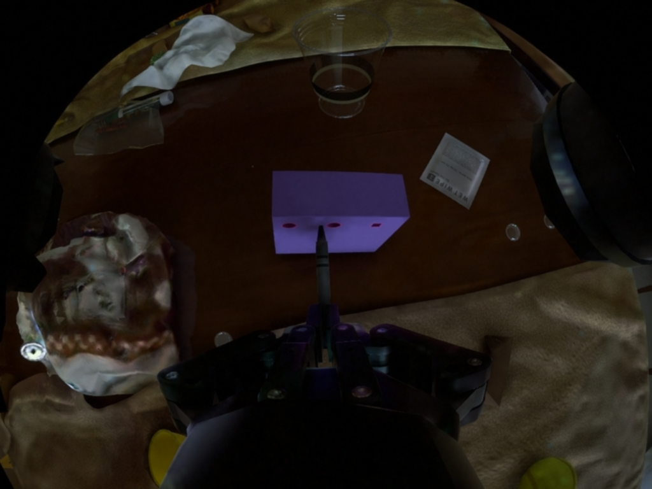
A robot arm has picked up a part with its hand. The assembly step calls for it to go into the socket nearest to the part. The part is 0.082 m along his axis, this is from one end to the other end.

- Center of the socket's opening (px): (333, 225)
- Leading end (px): (320, 225)
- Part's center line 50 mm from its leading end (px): (324, 299)
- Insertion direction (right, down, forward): [-0.06, -0.95, 0.29]
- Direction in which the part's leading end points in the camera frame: [-0.05, -0.96, 0.27]
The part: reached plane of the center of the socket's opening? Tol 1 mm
Yes
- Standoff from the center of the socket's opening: 0.000 m
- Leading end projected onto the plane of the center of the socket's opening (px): (320, 224)
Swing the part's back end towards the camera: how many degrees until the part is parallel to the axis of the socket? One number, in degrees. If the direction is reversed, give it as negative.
+1
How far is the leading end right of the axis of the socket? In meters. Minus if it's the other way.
-0.009
